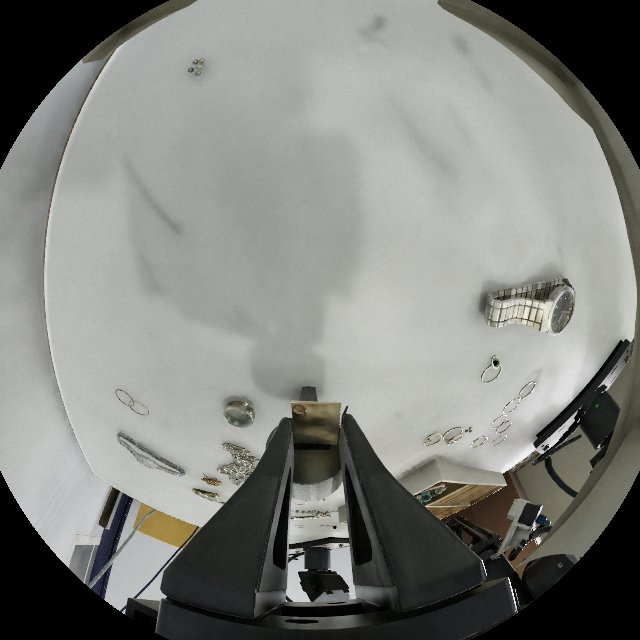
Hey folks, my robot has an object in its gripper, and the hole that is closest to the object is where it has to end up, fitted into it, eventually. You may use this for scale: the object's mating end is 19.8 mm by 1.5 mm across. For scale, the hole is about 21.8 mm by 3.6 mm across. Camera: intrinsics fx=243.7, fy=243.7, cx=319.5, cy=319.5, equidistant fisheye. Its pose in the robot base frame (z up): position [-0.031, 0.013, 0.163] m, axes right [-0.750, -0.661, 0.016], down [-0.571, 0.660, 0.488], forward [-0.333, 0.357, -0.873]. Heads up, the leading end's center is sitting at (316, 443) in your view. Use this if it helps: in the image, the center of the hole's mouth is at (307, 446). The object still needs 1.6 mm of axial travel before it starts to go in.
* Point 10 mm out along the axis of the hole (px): (306, 434)
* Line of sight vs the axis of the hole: 31°
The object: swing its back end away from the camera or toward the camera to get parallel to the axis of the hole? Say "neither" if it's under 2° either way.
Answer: neither
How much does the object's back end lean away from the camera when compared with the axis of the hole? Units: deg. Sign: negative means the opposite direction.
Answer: -1
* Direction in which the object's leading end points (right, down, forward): [0.04, 0.86, 0.50]
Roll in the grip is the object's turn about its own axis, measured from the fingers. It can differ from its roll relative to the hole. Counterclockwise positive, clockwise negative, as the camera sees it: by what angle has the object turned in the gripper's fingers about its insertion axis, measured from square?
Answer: -5°
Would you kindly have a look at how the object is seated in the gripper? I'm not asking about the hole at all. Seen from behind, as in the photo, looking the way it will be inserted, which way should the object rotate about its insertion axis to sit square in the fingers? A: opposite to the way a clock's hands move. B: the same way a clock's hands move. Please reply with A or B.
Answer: A
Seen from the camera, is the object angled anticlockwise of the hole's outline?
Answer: No
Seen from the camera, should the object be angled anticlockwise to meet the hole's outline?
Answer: Yes
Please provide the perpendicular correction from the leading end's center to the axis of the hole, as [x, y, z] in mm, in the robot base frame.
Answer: [3.1, 2.6, 1.0]
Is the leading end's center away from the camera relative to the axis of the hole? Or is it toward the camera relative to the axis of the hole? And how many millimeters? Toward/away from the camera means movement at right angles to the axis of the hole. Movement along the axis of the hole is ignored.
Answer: Away, 0.9 mm
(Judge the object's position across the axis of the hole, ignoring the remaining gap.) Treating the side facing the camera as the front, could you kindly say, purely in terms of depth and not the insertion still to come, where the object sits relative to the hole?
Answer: Behind it
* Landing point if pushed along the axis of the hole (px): (316, 444)
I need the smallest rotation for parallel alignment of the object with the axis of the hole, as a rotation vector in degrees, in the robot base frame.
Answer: [1, 1, -3]
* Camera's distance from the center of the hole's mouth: 11.7 cm
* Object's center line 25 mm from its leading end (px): (313, 410)
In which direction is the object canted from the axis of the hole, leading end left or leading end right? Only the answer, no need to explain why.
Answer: Right
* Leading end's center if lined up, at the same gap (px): (307, 444)
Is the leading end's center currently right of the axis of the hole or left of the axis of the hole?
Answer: Right
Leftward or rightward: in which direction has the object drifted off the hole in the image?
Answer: Rightward
